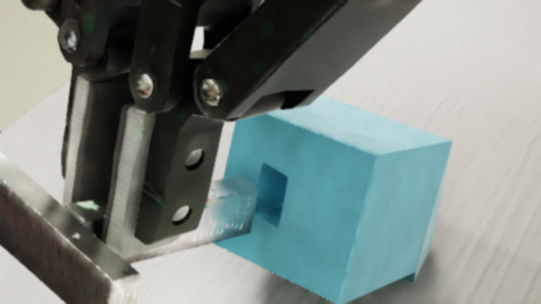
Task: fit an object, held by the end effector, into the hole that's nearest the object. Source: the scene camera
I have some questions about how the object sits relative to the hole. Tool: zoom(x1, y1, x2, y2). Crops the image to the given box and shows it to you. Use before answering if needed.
zoom(210, 150, 330, 270)
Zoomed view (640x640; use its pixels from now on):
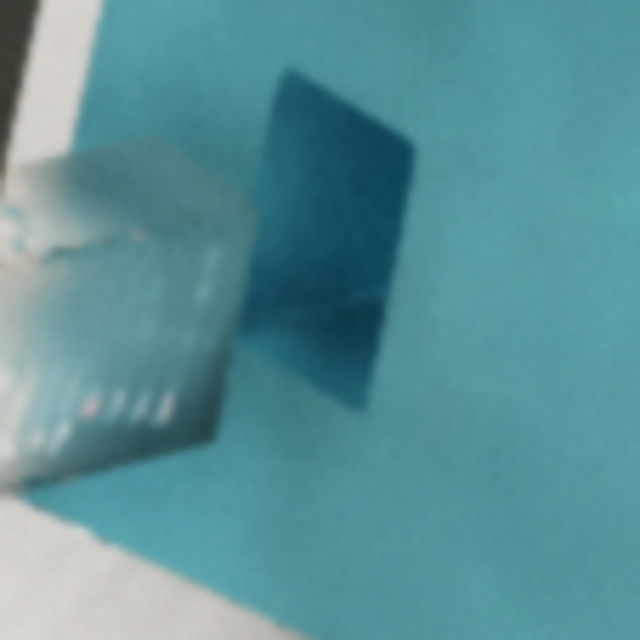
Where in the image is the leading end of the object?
(189, 287)
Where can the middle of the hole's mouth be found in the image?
(323, 240)
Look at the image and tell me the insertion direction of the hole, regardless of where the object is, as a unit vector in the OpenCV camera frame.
[0.57, -0.09, 0.82]
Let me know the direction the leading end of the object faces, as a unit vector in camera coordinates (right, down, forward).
[0.65, -0.09, 0.75]
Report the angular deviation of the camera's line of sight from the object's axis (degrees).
43
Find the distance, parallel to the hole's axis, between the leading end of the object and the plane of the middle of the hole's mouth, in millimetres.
7.1 mm
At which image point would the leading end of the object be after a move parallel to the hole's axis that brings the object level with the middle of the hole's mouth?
(270, 268)
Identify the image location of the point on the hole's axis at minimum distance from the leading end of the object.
(243, 257)
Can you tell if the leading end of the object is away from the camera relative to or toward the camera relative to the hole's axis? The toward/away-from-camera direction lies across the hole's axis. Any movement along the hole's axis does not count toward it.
Away
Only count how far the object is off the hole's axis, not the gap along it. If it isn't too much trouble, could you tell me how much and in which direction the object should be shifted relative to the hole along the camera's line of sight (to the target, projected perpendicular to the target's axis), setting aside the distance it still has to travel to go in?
3.7 mm toward the camera
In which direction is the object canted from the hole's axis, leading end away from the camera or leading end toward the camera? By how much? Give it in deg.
6 degrees toward
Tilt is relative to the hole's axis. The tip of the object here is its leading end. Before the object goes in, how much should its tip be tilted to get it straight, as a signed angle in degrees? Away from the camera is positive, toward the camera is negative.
+6°
